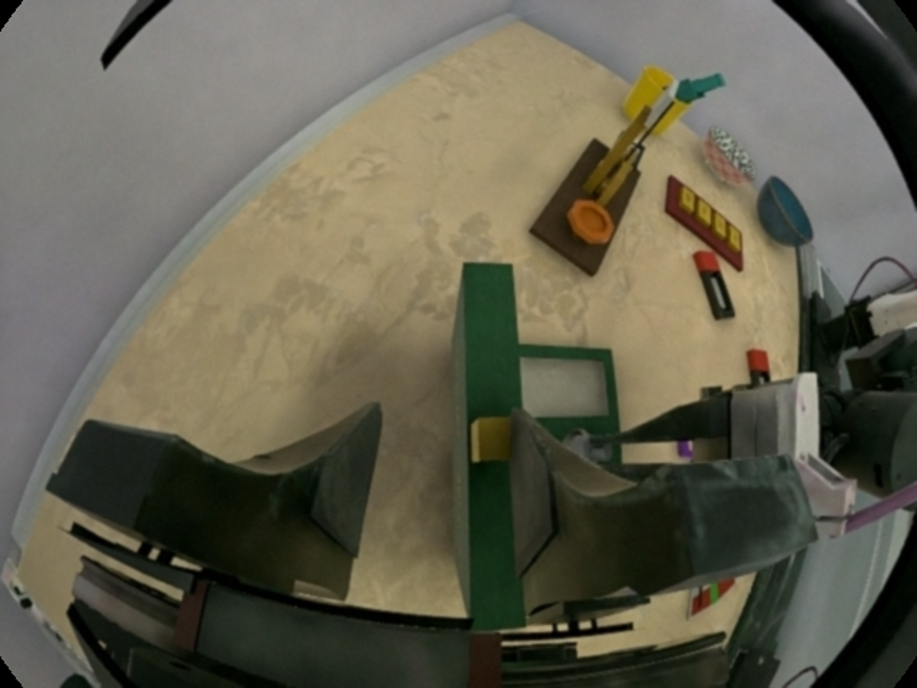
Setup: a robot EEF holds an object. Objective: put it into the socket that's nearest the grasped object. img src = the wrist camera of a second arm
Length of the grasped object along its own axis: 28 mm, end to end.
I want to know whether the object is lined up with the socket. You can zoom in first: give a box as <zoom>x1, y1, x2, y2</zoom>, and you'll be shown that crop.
<zoom>520, 390, 670, 540</zoom>
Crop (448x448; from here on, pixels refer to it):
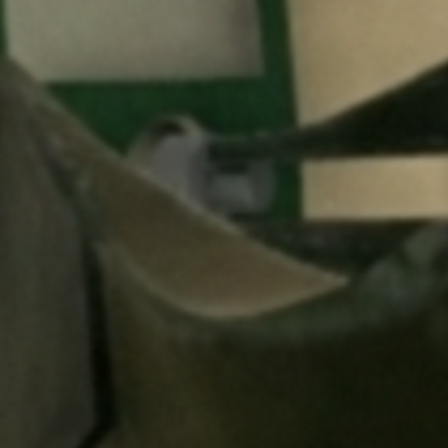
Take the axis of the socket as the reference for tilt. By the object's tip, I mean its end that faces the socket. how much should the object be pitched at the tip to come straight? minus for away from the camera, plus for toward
-24.4°
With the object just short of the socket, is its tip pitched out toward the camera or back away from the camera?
Out toward the camera
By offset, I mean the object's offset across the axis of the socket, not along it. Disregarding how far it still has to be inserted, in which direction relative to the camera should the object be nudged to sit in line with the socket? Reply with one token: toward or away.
away
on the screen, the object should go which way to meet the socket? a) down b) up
b
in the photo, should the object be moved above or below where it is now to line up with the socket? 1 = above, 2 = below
1
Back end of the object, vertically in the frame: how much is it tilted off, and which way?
5.6°, down
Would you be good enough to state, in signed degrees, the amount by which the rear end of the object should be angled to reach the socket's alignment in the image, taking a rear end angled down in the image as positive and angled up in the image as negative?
-5.6°
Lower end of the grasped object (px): [172, 184]
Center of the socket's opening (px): [176, 169]
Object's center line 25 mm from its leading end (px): [252, 184]
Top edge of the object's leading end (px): [171, 135]
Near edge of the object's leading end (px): [143, 189]
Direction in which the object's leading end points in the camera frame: [-0.61, 0.17, 0.77]
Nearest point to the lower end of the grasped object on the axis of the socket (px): [198, 166]
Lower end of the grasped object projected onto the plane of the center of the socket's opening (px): [150, 186]
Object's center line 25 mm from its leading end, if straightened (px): [223, 178]
